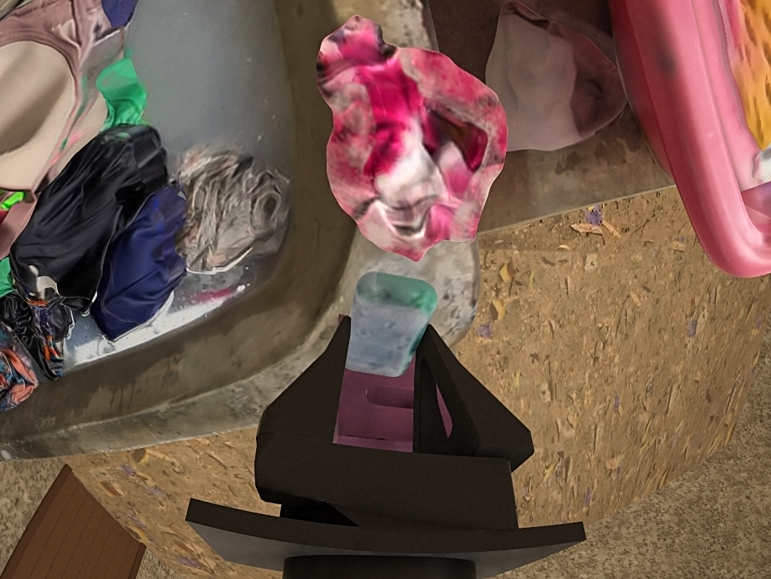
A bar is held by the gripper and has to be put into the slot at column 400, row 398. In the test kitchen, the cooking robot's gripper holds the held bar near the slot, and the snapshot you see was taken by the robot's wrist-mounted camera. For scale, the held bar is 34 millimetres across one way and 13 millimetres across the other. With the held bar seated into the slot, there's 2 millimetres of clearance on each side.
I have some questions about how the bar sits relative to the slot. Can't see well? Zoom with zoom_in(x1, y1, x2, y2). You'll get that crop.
zoom_in(240, 210, 480, 450)
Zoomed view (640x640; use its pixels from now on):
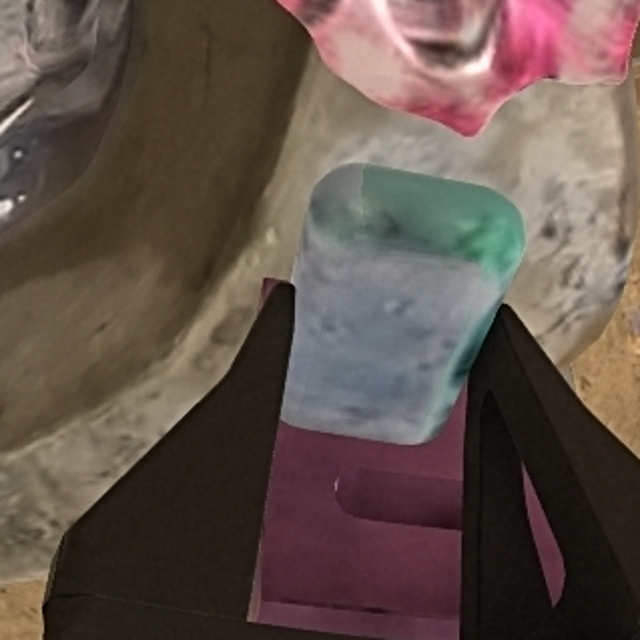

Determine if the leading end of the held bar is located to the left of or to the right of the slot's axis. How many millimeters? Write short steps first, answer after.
Leading end at [351, 418], slot at [428, 501]
Gap along the axis ≈ 13.9 mm
Pushed straight in, it lands at [336, 475]
Its miss has a component of 95.5 px to the left
Scale that way ≈ 5.02 px/mm
Offset = 95.5 / 5.02 = 19.0 mm
Answer: 19.0 mm left

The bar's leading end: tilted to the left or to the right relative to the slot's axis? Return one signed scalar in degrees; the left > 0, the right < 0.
4

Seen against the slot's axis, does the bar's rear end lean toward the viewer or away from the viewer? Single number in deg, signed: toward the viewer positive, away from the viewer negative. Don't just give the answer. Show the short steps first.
If it were straight, the bar would be seen about 58° from end-on
It's seen about 35° from end-on
Its rear end leans 58 - 35 = 23° toward the viewer, so its leading end points away from the viewer
Answer: 23

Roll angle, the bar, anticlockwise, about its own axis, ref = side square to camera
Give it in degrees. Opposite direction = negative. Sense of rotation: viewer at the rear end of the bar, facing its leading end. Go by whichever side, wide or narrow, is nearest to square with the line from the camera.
12

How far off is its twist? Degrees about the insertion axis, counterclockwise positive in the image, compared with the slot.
-3

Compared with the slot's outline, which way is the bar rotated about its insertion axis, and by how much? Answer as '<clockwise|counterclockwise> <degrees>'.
clockwise 3

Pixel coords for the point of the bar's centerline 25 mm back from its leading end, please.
[377, 340]

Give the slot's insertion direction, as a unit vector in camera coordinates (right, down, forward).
[-0.23, 0.91, 0.34]

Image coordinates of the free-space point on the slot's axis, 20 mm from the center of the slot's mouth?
[454, 418]

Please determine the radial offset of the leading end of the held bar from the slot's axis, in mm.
19.0
